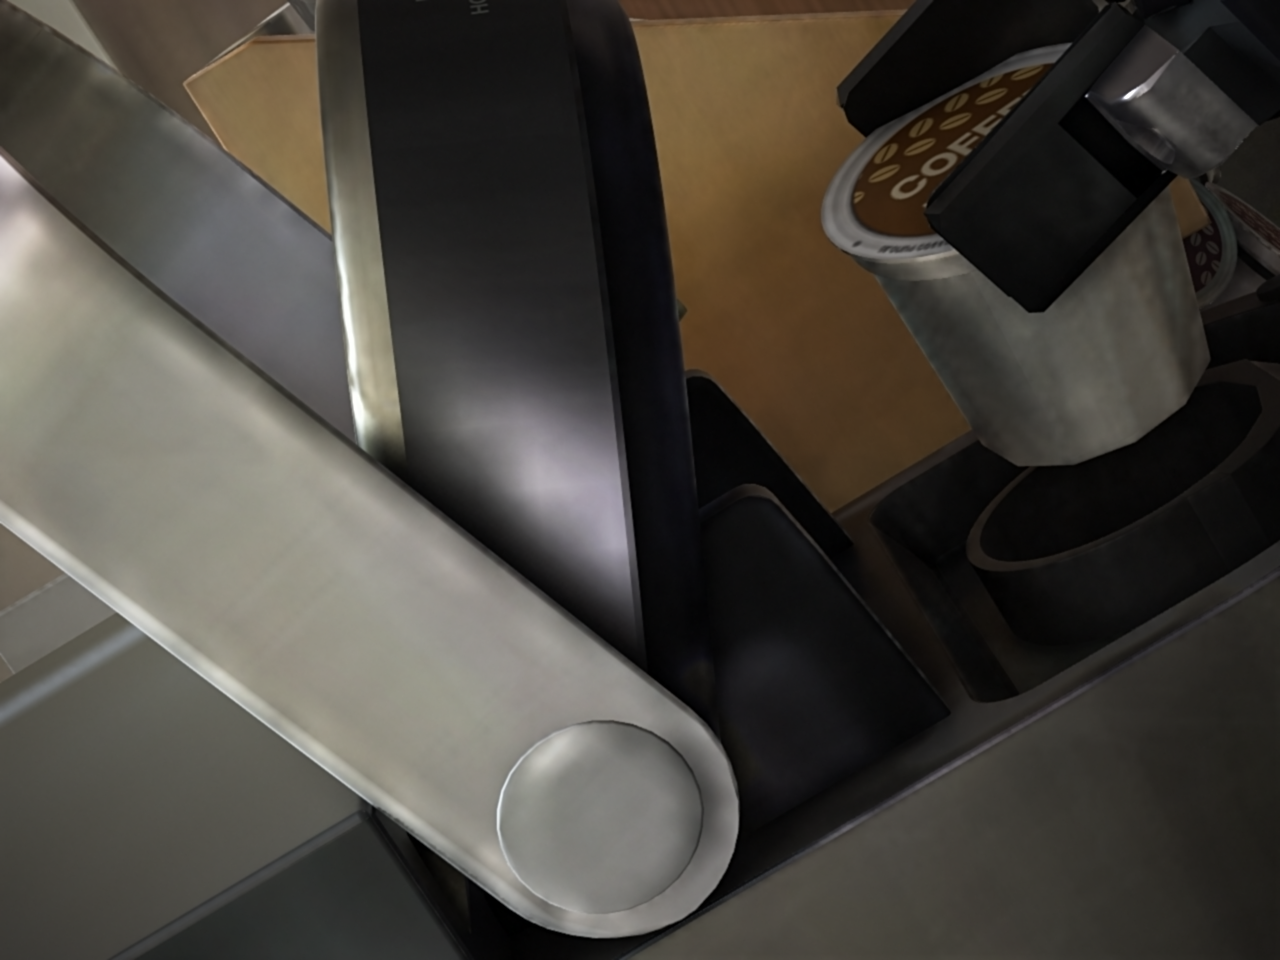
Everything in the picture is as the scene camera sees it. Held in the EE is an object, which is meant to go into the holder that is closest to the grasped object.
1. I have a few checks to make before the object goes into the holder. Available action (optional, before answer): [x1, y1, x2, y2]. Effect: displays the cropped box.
[730, 210, 1280, 760]
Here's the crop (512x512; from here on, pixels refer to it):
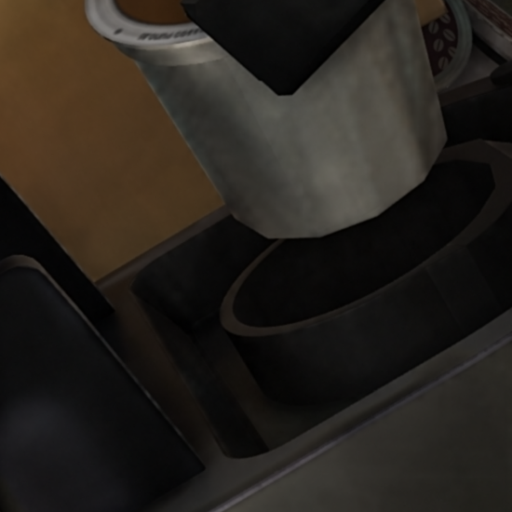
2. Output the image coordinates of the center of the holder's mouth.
[363, 243]
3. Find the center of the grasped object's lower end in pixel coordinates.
[339, 167]
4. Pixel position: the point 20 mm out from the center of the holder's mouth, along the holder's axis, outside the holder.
[302, 136]
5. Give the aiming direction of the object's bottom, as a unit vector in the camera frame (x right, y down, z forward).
[0.44, 0.76, 0.49]
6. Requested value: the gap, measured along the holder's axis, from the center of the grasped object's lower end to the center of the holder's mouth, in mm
7.8 mm
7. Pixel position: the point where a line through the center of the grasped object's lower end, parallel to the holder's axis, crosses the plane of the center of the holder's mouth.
[362, 207]
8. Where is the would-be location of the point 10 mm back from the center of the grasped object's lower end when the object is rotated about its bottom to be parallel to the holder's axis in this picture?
[310, 115]
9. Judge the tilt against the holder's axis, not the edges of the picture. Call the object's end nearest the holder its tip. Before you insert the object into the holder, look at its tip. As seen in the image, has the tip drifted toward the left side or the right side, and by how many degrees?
The left side, 4 degrees
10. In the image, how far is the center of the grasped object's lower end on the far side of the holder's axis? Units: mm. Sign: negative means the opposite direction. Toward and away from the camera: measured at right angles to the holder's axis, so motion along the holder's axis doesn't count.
15.7
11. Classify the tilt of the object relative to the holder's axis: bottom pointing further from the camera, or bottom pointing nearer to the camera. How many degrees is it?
Further, 15°
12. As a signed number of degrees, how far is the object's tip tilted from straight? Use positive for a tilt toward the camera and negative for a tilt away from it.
-15°
